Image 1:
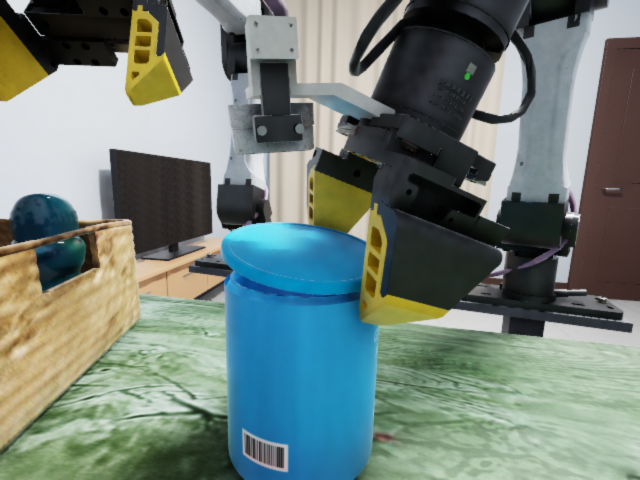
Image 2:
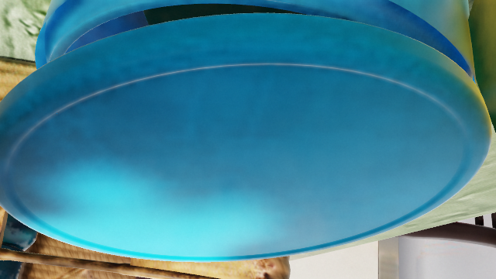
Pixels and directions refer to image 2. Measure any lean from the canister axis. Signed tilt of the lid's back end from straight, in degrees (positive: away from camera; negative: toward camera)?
-5°
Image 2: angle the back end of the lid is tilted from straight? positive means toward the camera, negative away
+5°
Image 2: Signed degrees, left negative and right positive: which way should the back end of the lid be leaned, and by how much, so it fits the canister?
-10°
